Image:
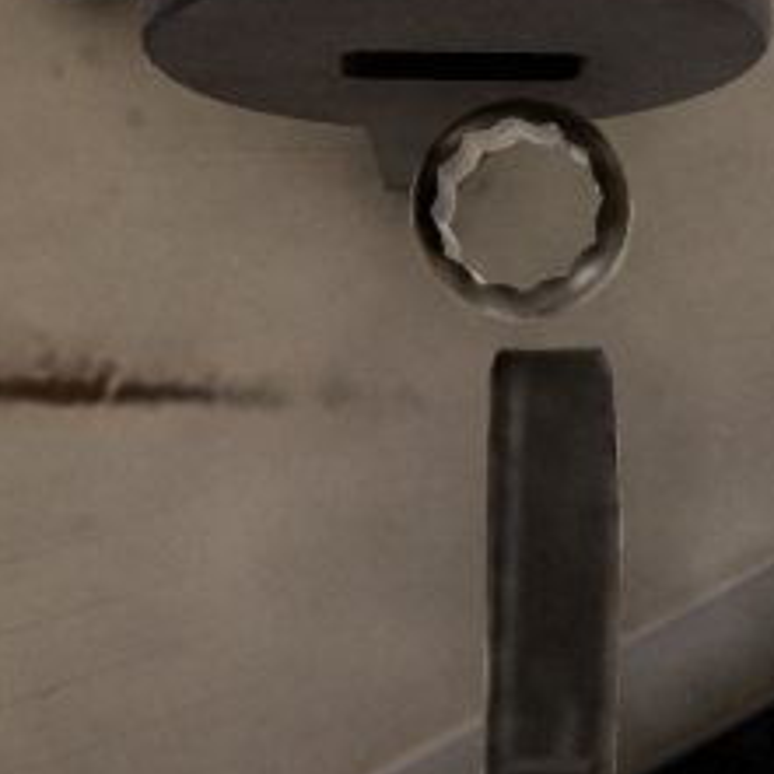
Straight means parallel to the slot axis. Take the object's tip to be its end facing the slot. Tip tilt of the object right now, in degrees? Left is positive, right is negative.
-4°
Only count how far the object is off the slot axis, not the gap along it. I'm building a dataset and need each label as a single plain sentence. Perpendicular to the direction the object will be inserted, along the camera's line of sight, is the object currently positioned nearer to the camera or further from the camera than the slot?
It is positioned further from the camera.
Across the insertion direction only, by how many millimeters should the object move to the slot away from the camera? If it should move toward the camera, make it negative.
-4.4 mm
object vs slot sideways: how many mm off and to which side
5.7 mm, right
